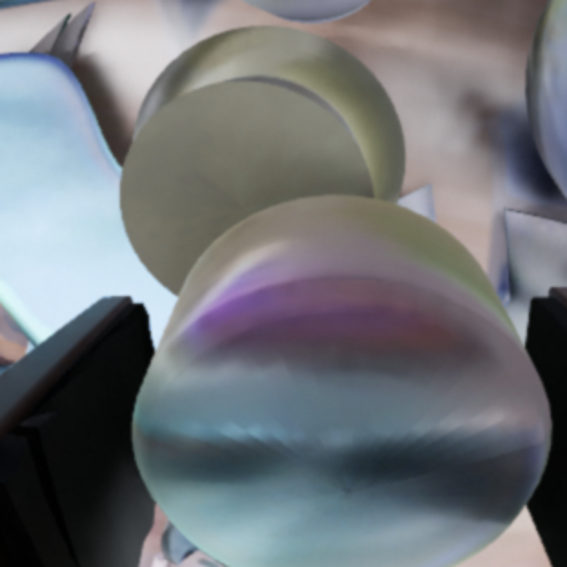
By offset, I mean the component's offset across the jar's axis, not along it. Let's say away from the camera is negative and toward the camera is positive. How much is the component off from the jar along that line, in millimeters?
-16.0 mm
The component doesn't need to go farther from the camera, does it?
No, it doesn't.
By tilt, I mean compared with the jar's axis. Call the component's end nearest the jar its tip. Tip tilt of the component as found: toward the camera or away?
As found, the tip is tilted 2° toward the camera.
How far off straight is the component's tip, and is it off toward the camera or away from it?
2°, toward the camera
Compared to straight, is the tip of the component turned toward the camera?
Yes
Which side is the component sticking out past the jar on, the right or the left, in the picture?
right
